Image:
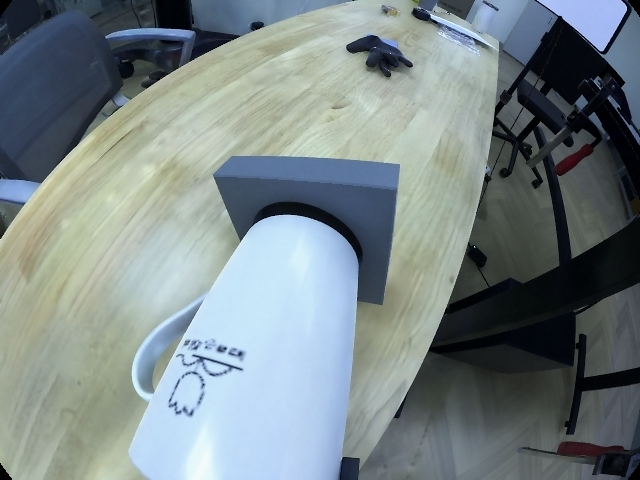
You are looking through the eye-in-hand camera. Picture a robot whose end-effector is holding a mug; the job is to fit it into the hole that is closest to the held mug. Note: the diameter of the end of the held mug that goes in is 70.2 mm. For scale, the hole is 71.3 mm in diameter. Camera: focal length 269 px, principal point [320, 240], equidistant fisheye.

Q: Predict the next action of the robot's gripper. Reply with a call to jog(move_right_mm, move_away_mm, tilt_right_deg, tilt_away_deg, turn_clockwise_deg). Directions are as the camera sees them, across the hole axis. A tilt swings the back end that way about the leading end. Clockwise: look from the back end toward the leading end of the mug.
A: jog(0.0, 0.4, -5, 3, 0)
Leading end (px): [301, 256]
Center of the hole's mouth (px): [304, 248]
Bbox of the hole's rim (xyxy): [252, 201, 362, 283]
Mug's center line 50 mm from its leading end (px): [276, 332]
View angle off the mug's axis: 52°
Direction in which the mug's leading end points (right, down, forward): [0.20, -0.70, 0.68]
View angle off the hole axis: 53°
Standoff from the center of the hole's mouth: 7 mm
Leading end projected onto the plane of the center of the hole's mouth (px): [304, 248]
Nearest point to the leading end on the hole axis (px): [300, 256]
